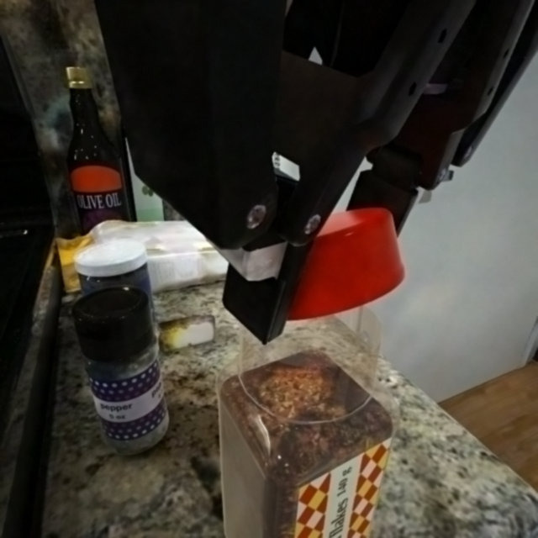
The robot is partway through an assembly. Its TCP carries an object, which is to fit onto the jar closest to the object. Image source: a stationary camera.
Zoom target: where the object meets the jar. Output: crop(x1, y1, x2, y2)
crop(190, 160, 460, 430)
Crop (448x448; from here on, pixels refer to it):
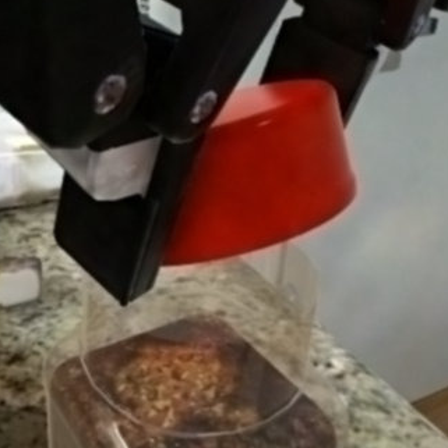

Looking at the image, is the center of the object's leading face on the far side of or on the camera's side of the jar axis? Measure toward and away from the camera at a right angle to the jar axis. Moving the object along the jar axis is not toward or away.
Far side

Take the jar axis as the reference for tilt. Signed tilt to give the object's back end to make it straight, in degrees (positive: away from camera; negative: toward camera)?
-10.4°

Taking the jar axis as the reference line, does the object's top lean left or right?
Left

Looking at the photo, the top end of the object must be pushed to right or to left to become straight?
right

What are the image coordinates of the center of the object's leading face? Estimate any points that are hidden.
(217, 211)

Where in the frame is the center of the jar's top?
(198, 265)

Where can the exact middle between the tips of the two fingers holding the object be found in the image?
(195, 223)

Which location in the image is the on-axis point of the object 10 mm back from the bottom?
(207, 166)

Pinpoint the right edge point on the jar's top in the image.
(319, 277)

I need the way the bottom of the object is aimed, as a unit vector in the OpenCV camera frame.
[0.26, 0.94, 0.21]

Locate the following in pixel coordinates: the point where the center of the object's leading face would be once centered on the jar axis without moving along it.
(201, 219)

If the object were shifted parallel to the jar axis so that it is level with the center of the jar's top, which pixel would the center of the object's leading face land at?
(214, 256)

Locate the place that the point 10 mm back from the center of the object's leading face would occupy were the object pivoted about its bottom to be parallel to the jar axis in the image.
(221, 168)

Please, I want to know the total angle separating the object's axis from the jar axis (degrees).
20.0
